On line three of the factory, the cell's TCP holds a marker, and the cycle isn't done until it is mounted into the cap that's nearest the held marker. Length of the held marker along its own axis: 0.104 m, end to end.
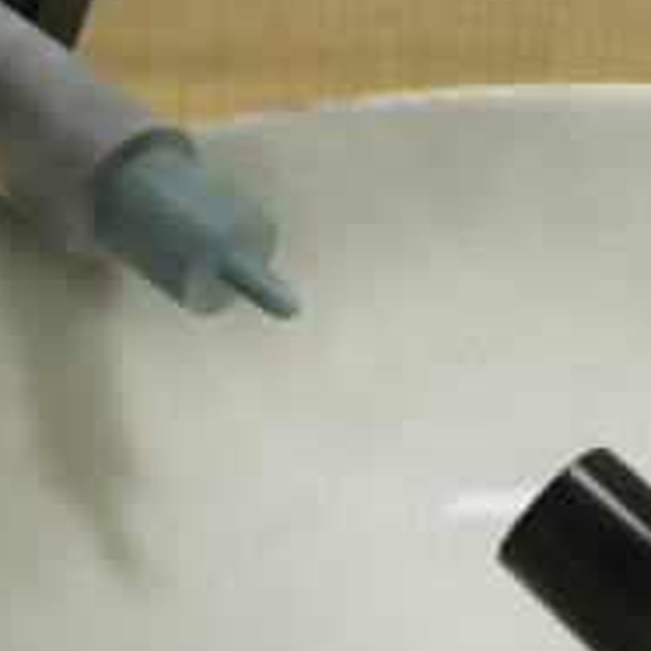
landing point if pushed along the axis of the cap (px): (519, 516)
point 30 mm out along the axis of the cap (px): (276, 253)
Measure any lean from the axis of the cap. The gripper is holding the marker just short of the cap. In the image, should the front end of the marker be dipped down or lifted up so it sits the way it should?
down
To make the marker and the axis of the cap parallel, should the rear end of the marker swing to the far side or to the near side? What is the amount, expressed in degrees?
near side, 5°
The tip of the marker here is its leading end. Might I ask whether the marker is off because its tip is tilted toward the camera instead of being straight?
Yes
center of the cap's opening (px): (551, 502)
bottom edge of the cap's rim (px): (502, 554)
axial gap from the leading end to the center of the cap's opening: 23.3 mm
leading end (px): (297, 312)
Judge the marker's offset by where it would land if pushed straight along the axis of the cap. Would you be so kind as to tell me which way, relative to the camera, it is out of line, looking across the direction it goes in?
Toward the camera
